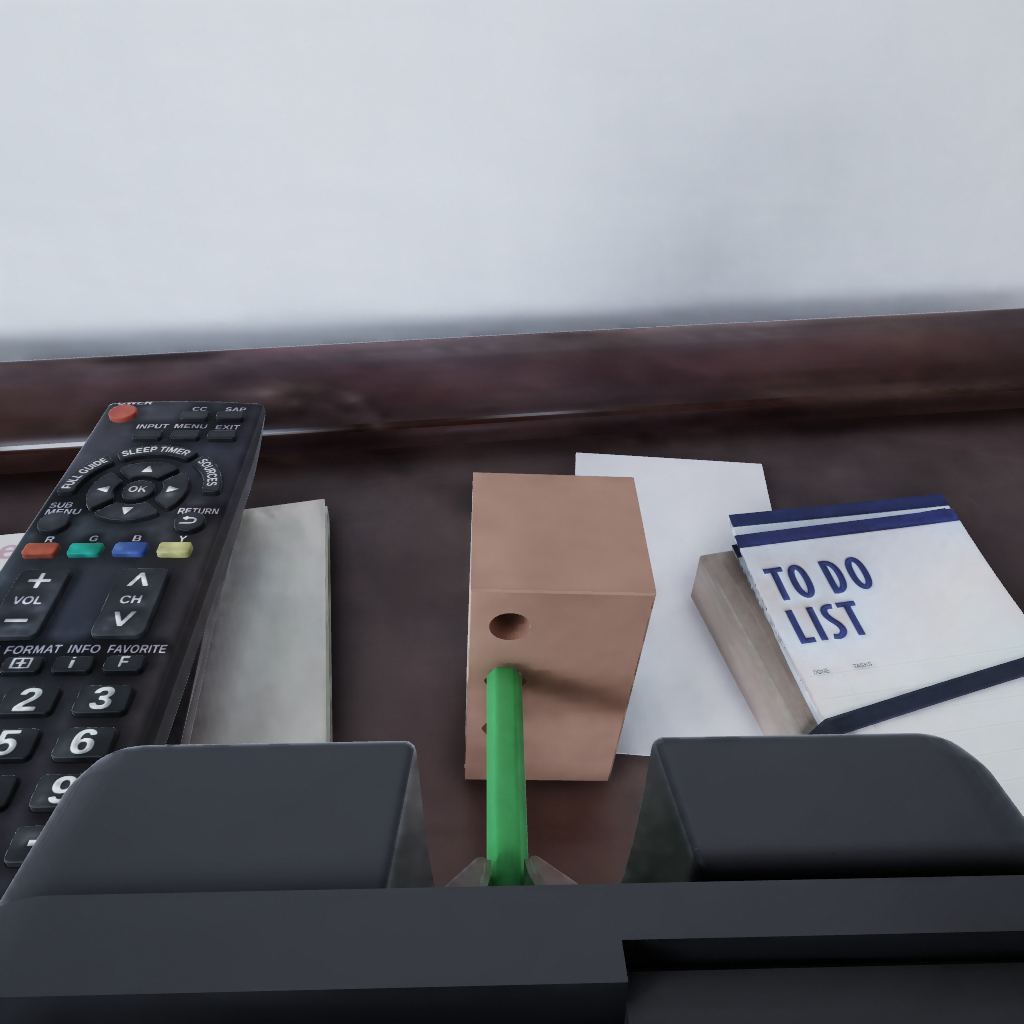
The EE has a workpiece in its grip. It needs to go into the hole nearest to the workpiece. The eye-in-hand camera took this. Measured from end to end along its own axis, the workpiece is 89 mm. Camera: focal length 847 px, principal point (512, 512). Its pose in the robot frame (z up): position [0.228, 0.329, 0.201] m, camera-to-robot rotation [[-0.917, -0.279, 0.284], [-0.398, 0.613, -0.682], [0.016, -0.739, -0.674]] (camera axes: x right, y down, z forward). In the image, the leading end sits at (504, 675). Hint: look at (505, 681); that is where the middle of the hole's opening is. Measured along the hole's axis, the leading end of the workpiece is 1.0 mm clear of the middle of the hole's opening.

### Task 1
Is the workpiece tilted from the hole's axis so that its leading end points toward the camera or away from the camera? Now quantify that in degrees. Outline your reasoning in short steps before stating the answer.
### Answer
If it were straight, the workpiece would be seen about 53° from end-on
It's seen about 55° from end-on
Its back end leans 55 - 53 = 2° away from the camera, so its leading end points toward the camera
Final answer: toward, 2°

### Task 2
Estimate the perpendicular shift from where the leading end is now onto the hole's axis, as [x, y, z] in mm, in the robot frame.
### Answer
[-0.3, -0.1, -3.5]

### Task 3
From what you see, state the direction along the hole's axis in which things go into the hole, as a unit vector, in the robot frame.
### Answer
[0.42, -0.91, 0.00]

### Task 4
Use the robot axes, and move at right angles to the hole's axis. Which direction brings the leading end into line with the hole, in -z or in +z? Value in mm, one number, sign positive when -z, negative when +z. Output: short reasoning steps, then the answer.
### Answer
Move right ≈ 0.2 mm, along [-0.91, -0.42, 0.02]
Move away from the camera ≈ 3.5 mm, along [-0.02, -0.01, -1.00]
z: 0.2 × 0.02 + 3.5 × -1.0 = -3.5 mm
Final answer: 3.5

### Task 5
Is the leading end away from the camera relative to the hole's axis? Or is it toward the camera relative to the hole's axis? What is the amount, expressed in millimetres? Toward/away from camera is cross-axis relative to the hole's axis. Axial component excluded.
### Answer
toward, 3.5 mm

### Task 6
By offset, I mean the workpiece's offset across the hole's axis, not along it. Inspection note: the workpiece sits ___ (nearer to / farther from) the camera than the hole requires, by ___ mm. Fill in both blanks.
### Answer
Nearer to, 3.5 mm

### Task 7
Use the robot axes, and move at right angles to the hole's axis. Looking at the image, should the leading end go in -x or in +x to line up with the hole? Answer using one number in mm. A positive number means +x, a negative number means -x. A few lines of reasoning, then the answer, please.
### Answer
Move right ≈ 0.2 mm, along [-0.91, -0.42, 0.02]
Move away from the camera ≈ 3.5 mm, along [-0.02, -0.01, -1.00]
x: 0.2 × -0.91 + 3.5 × -0.02 = -0.3 mm
Final answer: -0.3

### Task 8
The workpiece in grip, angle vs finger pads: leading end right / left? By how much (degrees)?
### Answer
0°

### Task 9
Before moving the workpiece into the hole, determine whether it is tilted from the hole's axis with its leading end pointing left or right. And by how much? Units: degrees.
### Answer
0°

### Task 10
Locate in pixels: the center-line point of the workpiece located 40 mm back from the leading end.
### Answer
(507, 852)

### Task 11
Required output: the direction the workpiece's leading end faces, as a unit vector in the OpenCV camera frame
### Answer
[-0.02, -0.69, 0.72]

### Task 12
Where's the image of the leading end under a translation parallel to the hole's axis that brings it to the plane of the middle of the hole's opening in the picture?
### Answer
(504, 671)
